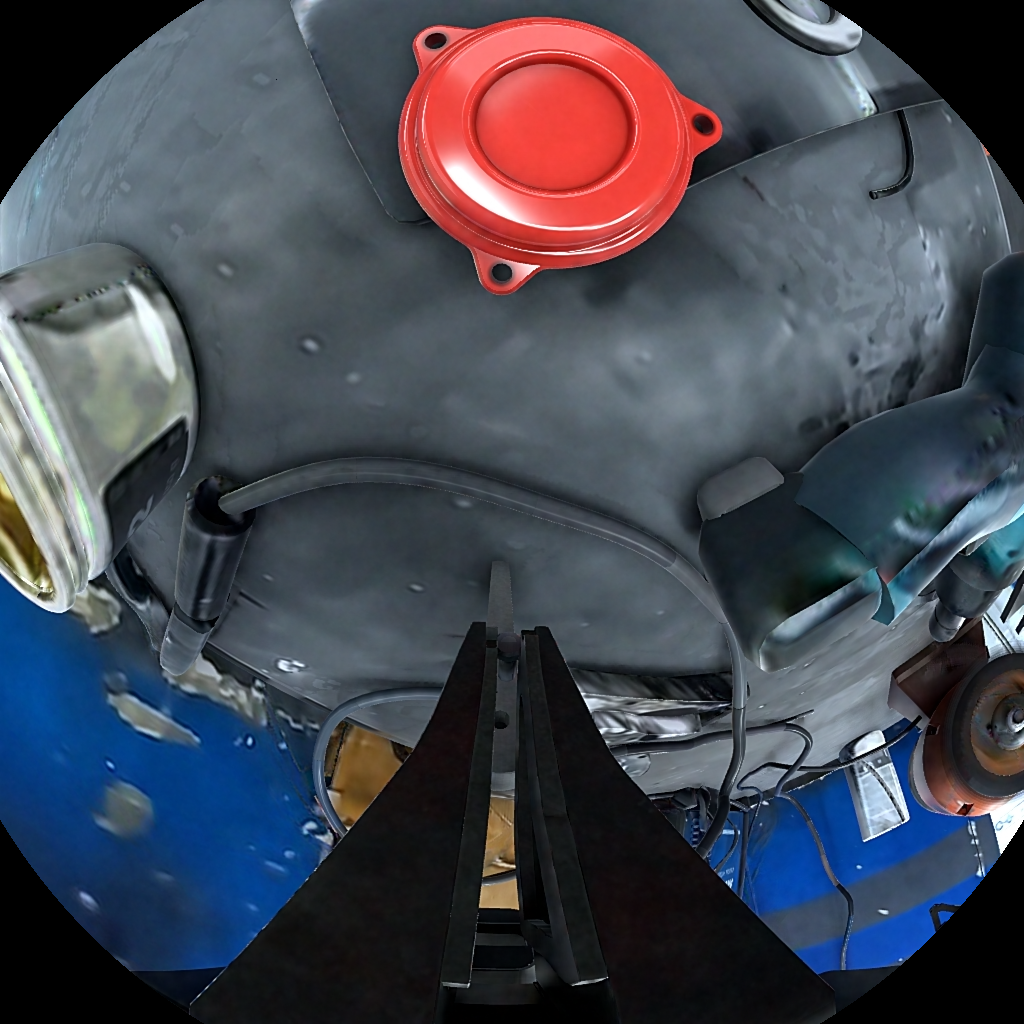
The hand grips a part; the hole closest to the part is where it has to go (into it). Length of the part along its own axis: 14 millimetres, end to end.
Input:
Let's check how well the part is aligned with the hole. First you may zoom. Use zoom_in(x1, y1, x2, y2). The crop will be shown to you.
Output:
zoom_in(430, 590, 590, 750)
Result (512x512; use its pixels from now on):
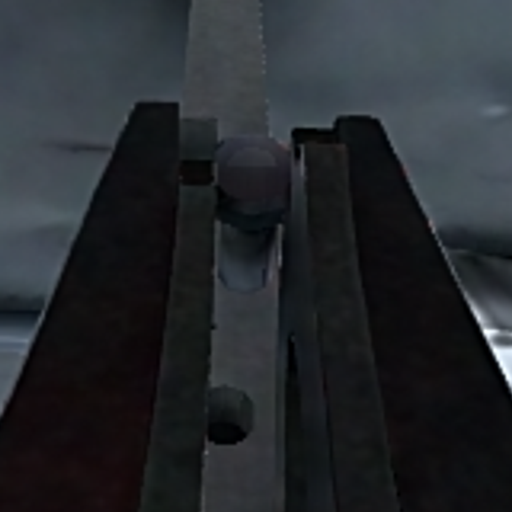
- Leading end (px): (244, 274)
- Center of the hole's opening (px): (224, 415)
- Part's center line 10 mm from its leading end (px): (249, 193)
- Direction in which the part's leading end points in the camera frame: [-0.04, 0.82, 0.57]
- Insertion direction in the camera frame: [-0.05, 0.79, 0.62]
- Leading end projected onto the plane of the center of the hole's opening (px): (232, 414)

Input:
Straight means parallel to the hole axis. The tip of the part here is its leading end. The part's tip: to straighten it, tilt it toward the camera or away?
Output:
Away, by 3.4°.

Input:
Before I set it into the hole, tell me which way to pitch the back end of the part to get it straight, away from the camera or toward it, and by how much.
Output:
Toward the camera by 3.4°

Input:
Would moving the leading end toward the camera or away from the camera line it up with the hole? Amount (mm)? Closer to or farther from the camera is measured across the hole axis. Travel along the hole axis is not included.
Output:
0 mm

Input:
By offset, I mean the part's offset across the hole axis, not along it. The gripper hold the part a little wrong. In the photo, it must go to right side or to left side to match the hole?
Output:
Left side
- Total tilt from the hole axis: 3.4°
